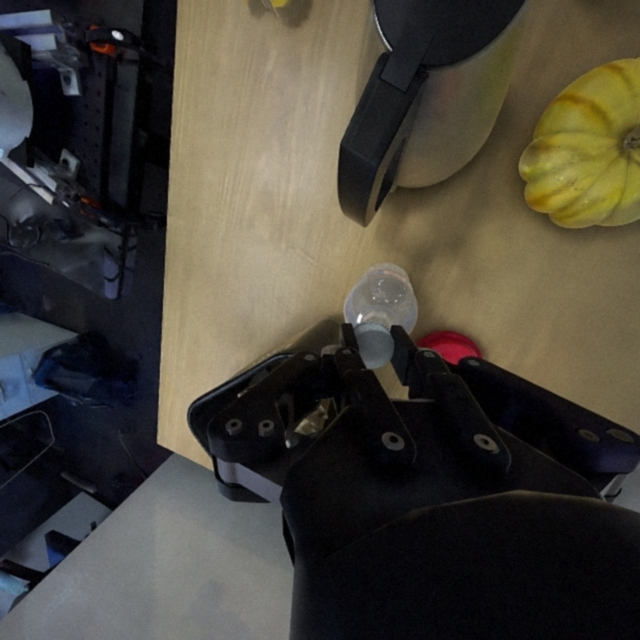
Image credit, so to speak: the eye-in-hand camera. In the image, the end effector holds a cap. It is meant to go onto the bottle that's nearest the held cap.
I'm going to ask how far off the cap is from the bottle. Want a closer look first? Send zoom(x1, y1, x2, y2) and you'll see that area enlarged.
zoom(320, 280, 420, 380)
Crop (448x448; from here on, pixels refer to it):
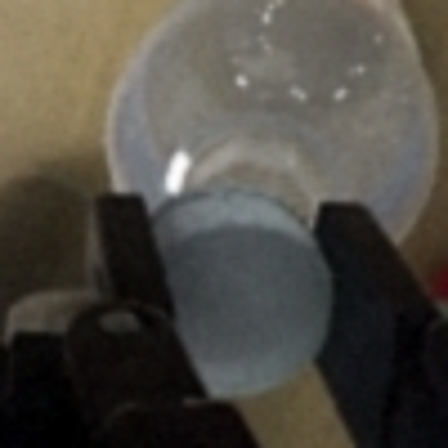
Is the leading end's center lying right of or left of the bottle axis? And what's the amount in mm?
left, 2.6 mm
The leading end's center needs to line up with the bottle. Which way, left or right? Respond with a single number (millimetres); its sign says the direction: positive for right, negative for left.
2.6
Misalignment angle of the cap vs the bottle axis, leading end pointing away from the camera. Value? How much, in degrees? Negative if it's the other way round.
-2
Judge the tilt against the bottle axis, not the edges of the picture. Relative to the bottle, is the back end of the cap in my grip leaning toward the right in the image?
Yes
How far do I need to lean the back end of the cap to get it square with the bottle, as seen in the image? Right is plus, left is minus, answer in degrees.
-15°
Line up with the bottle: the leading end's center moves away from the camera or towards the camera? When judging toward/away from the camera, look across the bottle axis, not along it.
towards
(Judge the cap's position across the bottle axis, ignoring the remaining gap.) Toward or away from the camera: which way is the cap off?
Away from the camera
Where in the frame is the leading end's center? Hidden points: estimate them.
(220, 273)
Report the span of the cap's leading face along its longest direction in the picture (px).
200 px
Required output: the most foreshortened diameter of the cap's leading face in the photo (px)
175 px
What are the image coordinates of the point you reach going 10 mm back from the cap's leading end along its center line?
(232, 305)
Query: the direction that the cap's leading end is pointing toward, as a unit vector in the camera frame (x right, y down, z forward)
[0.01, -0.37, 0.93]
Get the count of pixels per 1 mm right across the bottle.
6.3
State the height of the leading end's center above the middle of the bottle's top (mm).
20.4 mm
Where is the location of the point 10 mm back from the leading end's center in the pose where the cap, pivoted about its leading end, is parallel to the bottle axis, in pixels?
(214, 299)
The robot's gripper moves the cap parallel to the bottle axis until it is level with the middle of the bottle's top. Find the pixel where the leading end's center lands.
(232, 227)
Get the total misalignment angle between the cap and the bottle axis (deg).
15°
